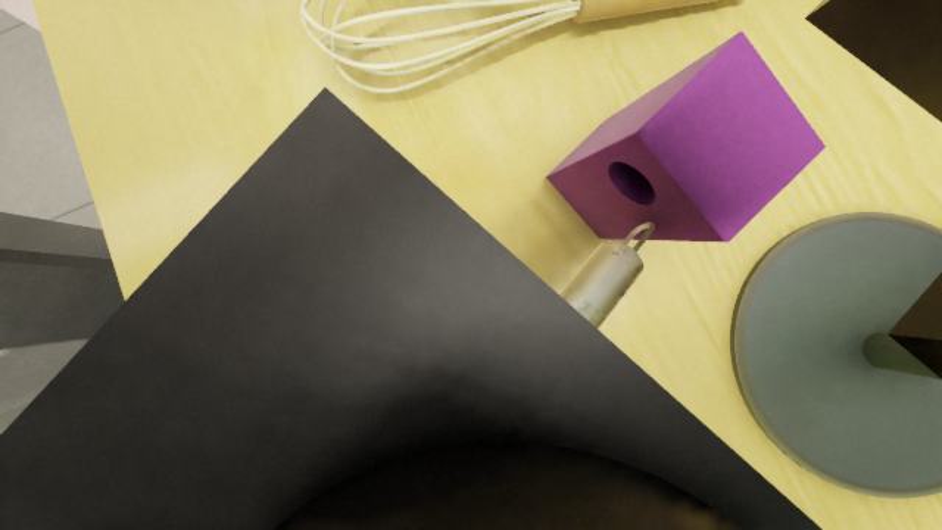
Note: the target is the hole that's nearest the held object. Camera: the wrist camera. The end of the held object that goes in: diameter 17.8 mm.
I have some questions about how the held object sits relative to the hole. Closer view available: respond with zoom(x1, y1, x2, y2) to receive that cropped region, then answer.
zoom(490, 130, 730, 370)
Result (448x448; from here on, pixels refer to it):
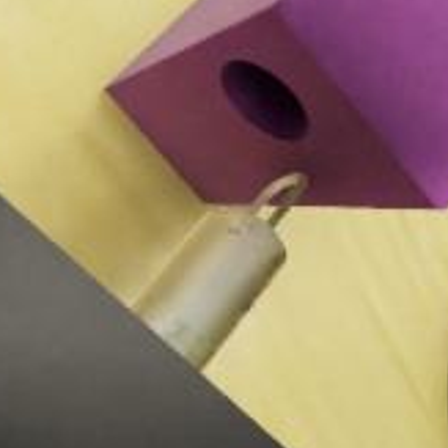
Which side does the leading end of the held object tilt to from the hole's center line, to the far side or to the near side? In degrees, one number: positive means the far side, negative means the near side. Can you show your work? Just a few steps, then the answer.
If it were straight, the held object would be seen about 66° from end-on
It's seen about 53° from end-on
Its tail end leans 66 - 53 = 13° to the near side, so its leading end points to the far side
=> 13
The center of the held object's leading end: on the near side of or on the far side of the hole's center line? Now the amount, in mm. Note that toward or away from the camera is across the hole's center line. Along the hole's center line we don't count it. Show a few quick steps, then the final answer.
Leading end at (294, 175), hole at (262, 101)
Gap along the axis ≈ 1.6 mm
Pushed straight in, it lands at (300, 170)
Its miss has a component of 27.4 px to the far side
Scale that way ≈ 2.31 px/mm
Offset = 27.4 / 2.31 = 11.9 mm
=> 11.9 mm to the far side
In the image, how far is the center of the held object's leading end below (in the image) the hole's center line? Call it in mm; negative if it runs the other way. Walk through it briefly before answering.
Leading end at (294, 175), hole at (262, 101)
Gap along the axis ≈ 1.6 mm
Pushed straight in, it lands at (300, 170)
Its miss has a component of 75.6 px toward the bottom of the picture
Scale that way ≈ 5.09 px/mm
Offset = 75.6 / 5.09 = 14.9 mm
=> 14.9
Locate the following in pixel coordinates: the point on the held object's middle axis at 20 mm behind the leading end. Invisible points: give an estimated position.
(241, 242)
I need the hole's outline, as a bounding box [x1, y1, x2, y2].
[220, 60, 309, 141]
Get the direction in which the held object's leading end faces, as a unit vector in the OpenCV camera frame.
[0.66, -0.70, 0.28]
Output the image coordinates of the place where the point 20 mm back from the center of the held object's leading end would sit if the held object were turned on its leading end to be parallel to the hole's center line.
(225, 242)
